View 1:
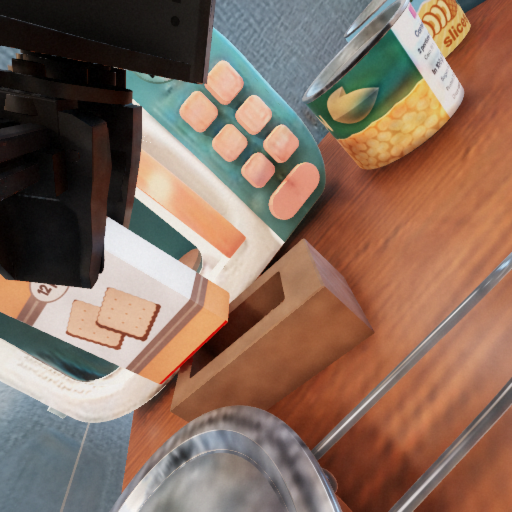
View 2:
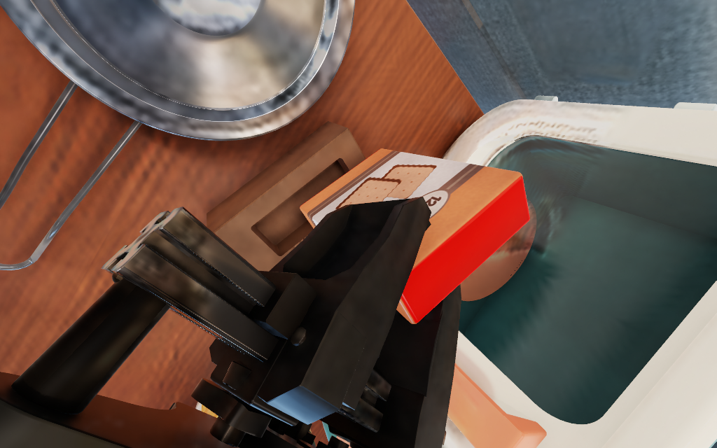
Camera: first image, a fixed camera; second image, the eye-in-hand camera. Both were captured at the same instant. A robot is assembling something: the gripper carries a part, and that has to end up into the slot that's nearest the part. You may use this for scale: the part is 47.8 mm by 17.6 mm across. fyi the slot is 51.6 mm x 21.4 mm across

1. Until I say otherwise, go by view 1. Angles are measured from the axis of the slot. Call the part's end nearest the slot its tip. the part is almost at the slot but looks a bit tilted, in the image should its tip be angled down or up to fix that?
its tip should be angled down.
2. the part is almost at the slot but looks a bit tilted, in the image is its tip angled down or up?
its tip is angled up.
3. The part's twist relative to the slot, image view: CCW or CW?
CW
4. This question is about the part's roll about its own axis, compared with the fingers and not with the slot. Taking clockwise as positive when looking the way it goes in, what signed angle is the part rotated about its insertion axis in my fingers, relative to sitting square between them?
6°
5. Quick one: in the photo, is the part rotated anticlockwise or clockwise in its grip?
It's rotated clockwise in its grip.
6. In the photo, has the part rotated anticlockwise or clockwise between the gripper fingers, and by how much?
It has rotated 6° clockwise between the fingers.
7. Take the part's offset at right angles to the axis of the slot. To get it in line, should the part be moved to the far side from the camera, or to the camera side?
To the camera side, 14 mm.
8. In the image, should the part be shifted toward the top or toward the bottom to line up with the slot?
Toward the top
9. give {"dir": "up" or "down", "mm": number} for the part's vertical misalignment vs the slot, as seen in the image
{"dir": "down", "mm": 14}
